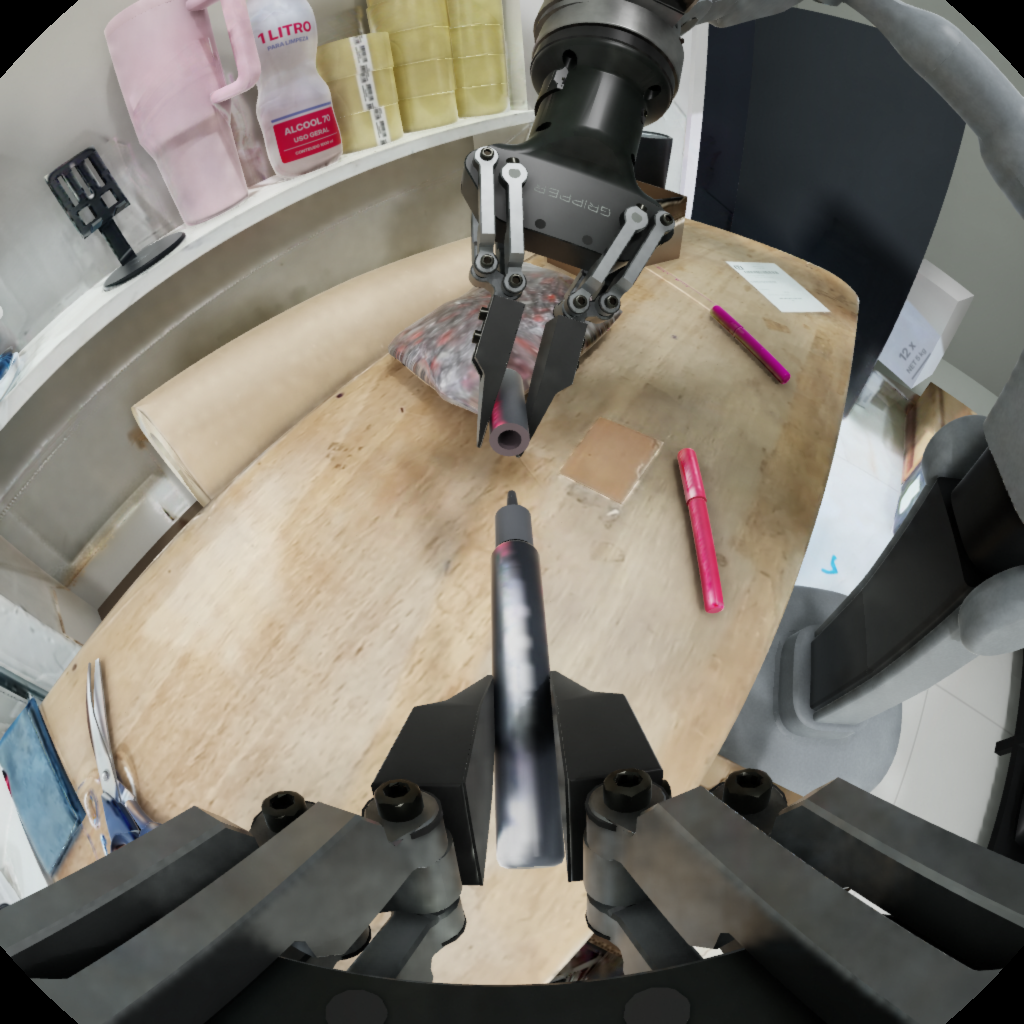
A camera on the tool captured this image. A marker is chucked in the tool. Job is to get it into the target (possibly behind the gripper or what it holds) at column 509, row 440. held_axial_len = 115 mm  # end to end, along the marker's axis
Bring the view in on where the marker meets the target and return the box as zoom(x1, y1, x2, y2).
zoom(410, 360, 610, 560)
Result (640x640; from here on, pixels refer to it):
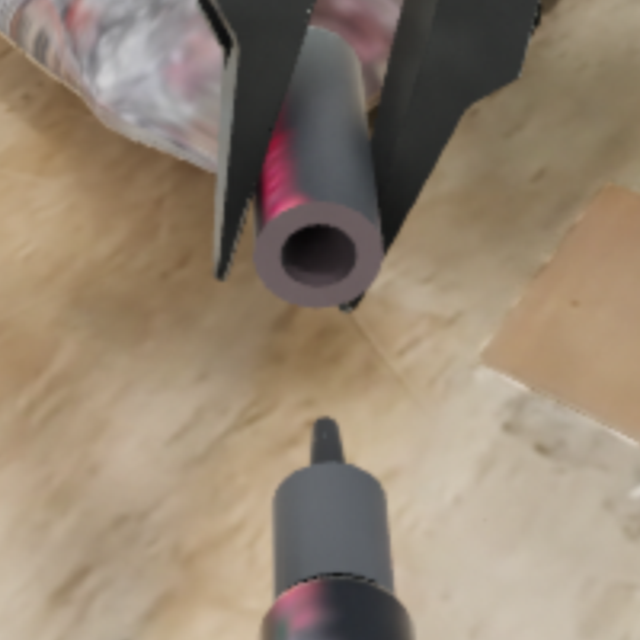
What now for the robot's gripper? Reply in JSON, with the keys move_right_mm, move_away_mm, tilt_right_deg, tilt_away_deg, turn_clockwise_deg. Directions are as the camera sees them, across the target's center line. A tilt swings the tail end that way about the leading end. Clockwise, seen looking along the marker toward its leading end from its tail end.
{"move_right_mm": 0.3, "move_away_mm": -4.5, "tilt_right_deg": 0, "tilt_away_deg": 1, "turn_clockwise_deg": 0}
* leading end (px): [325, 425]
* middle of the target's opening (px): [318, 256]
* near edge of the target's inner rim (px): [316, 224]
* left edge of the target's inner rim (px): [280, 258]
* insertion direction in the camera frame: [-0.04, -0.69, 0.72]
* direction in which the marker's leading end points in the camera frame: [-0.03, -0.68, 0.73]
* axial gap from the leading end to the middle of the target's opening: 25 mm
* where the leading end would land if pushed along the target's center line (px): [317, 287]
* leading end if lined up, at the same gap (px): [326, 392]
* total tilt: 1 degree
